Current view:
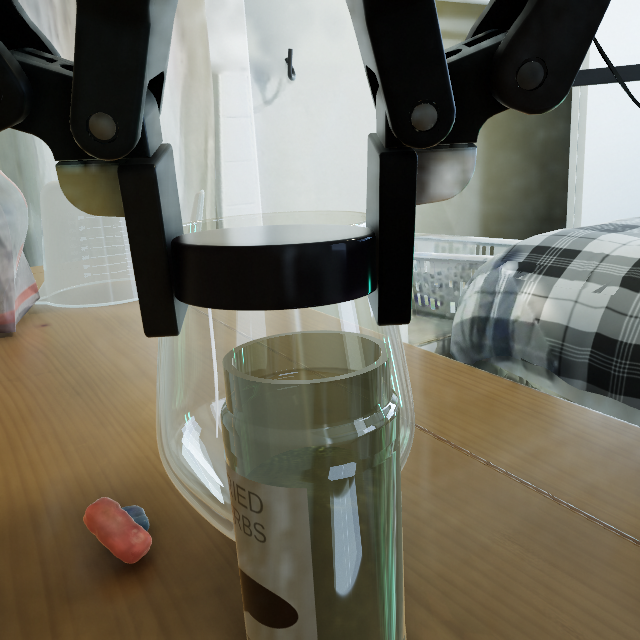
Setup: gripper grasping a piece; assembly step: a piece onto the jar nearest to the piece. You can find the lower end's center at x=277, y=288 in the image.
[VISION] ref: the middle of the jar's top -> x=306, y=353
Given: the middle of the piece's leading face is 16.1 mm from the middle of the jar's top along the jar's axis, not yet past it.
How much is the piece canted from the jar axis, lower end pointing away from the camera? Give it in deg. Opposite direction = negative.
-1
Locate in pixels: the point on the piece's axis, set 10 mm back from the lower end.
x=275, y=242
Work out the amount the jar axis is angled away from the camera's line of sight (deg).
72 deg
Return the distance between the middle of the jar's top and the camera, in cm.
14.2 cm
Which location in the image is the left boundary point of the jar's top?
x=222, y=360
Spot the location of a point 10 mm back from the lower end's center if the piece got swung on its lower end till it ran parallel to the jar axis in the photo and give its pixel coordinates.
x=273, y=243
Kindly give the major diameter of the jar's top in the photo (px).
167 px
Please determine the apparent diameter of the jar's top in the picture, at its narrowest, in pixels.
52 px
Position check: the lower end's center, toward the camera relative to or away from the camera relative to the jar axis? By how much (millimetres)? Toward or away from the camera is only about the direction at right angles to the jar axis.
Toward, 1.9 mm
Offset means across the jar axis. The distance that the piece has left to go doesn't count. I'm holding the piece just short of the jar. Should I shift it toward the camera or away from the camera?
I should shift it away from the camera.
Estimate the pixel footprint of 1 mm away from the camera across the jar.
1.4
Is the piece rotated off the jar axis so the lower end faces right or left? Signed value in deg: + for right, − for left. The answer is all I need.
-1
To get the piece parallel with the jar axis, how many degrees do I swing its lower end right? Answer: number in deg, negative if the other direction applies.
+1
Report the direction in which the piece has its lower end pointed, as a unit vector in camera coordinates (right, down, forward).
[0.03, 0.97, 0.24]
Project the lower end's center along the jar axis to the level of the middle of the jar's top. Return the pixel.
x=282, y=358
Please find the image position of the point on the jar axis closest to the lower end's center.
x=302, y=285
